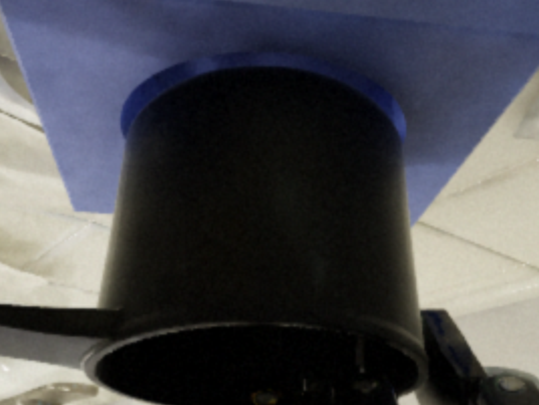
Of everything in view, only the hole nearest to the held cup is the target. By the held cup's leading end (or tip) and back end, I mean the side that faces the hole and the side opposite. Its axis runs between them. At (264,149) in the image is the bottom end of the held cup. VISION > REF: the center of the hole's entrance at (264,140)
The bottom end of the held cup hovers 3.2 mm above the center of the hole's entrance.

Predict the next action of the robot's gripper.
Tilt the held cup's back end 5.5 degrees away from the viewer, pivoting on its leading end. Shift the held cup 1 mm away from the viewer. Then push it straight in.
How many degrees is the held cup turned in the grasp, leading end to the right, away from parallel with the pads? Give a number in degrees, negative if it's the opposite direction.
-1.2
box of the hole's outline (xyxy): [120, 51, 405, 199]
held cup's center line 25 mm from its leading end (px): (264,234)
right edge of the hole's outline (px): (404,144)
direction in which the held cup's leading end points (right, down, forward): [-0.02, -0.92, 0.40]
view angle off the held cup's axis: 55.4 degrees
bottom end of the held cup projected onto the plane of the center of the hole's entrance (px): (265,138)
